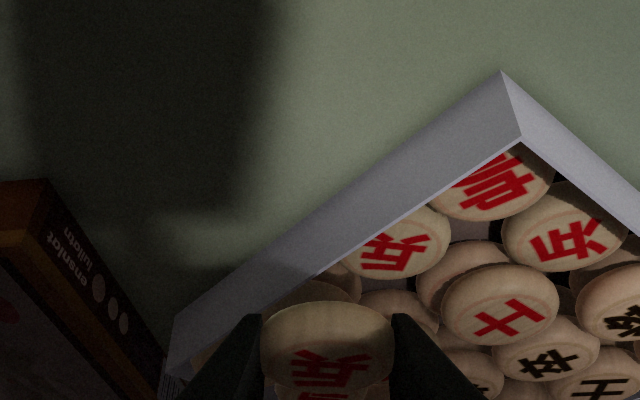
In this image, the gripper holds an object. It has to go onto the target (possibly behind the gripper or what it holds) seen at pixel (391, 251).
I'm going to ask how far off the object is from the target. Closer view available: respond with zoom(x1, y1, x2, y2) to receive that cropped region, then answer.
zoom(100, 40, 460, 400)
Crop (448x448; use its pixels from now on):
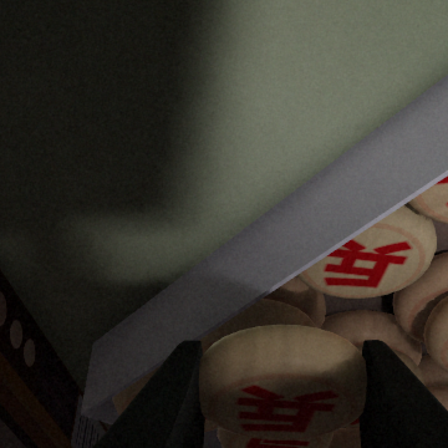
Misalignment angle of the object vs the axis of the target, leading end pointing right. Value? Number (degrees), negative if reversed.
0
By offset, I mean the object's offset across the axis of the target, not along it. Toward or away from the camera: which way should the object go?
Away from the camera
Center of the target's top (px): x=362, y=263
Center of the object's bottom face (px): x=281, y=361
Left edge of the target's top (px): x=291, y=267
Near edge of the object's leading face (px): x=275, y=317
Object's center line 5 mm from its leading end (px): x=282, y=391
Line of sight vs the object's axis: 61°
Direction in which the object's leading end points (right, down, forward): [-0.01, -0.75, 0.66]
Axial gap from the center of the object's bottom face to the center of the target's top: 21 mm
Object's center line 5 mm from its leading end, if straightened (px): x=282, y=391
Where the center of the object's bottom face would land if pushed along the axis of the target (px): x=280, y=252
